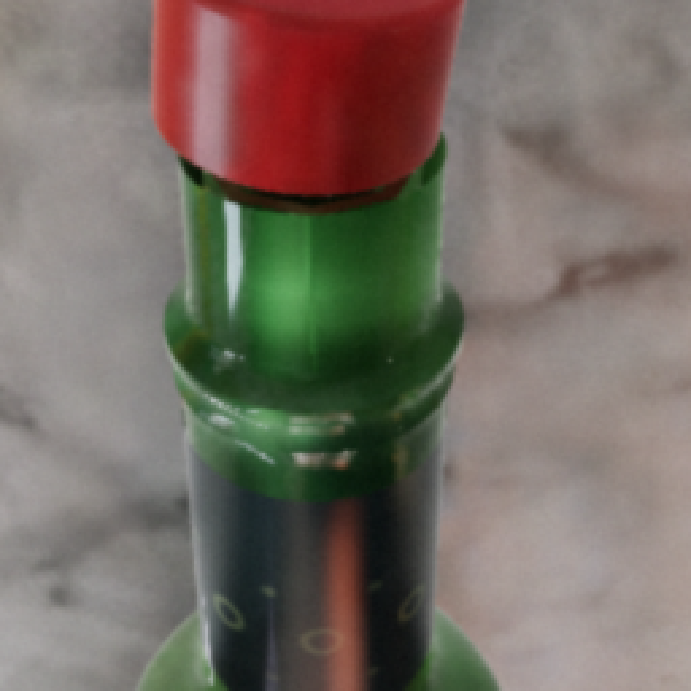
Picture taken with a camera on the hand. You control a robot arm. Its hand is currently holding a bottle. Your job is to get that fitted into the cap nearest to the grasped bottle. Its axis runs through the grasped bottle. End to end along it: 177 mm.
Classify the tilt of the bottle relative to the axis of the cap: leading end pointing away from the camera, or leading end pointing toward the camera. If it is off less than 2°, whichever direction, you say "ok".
away
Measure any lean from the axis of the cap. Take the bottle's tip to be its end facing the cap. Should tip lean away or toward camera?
toward
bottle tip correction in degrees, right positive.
6
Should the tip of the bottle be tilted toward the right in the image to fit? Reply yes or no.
yes
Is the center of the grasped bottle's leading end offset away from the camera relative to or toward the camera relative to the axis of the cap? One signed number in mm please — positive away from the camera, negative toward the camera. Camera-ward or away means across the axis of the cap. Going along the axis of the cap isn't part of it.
0
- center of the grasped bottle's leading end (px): (312, 143)
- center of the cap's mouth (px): (297, 111)
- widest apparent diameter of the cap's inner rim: 280 px
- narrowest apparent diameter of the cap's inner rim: 144 px
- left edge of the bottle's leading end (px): (178, 141)
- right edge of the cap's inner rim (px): (435, 126)
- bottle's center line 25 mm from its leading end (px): (314, 377)
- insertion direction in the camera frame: [0.10, -0.83, -0.55]
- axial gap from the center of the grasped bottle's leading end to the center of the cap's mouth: 3 mm
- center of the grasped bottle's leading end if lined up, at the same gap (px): (293, 144)
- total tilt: 8°
